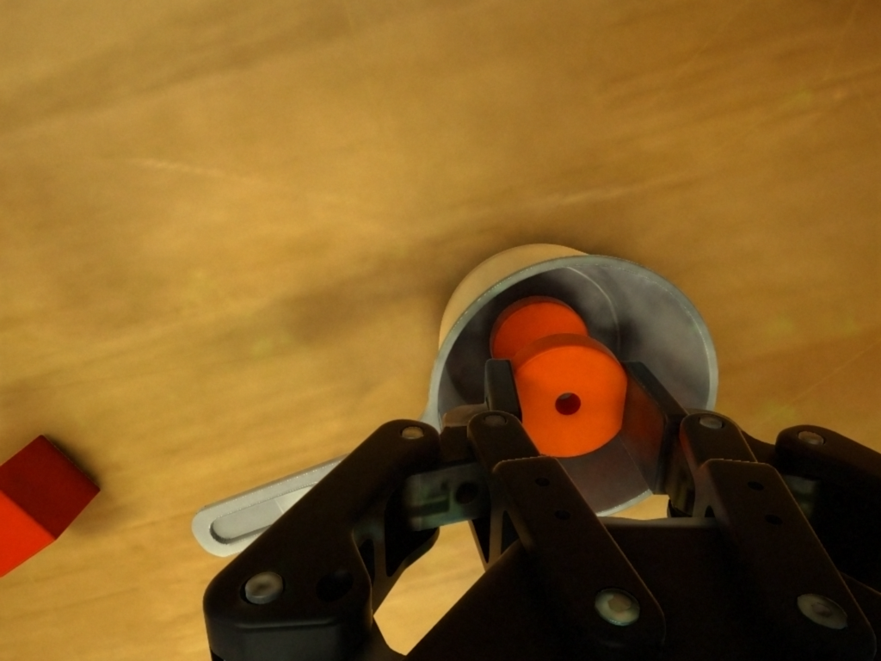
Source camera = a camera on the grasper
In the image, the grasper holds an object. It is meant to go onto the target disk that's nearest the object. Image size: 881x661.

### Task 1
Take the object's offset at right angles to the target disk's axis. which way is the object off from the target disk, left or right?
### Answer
left
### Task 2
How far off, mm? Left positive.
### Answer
3.2 mm
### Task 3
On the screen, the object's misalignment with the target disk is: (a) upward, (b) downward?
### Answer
(a) upward
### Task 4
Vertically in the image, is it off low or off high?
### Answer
High
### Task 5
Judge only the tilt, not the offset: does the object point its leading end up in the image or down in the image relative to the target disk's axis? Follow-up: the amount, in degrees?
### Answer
Up, 4°
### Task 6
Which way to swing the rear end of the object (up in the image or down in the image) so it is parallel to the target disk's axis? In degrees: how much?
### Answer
Up, 4°
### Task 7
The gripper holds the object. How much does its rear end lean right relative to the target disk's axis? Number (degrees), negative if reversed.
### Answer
-4
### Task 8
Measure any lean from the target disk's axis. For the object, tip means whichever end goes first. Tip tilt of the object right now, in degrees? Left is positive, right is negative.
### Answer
-4°
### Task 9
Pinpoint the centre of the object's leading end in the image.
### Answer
(561, 388)
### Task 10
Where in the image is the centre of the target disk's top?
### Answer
(541, 349)
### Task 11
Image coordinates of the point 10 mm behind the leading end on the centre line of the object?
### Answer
(567, 404)
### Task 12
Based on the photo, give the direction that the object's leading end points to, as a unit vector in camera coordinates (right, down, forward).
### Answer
[0.02, -0.37, 0.93]
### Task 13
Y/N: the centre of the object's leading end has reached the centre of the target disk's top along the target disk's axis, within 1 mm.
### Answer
No
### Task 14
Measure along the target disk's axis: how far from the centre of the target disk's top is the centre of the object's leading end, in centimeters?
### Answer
4.08 cm
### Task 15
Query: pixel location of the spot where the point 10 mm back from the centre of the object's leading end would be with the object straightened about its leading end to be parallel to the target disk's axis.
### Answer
(570, 402)
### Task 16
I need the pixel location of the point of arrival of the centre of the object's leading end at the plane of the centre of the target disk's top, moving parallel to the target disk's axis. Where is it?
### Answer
(533, 343)
